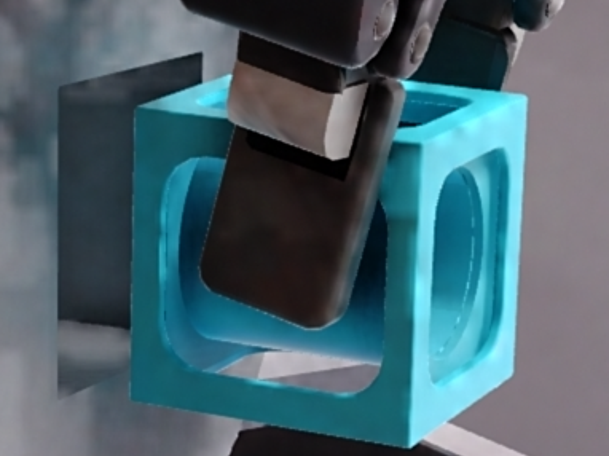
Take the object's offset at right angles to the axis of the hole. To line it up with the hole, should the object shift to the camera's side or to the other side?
the camera's side

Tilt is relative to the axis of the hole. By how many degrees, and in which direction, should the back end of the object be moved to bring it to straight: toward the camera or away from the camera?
1.6°, toward the camera

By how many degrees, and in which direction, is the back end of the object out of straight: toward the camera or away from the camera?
1.6°, away from the camera

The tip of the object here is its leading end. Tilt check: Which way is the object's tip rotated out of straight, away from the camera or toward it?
The tip is rotated 1.6° toward the camera.

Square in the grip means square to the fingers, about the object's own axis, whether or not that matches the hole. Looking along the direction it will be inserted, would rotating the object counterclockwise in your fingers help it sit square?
No

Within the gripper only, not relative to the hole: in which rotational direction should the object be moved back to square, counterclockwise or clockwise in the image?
Clockwise

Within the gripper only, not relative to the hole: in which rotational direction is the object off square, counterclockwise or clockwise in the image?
Counterclockwise
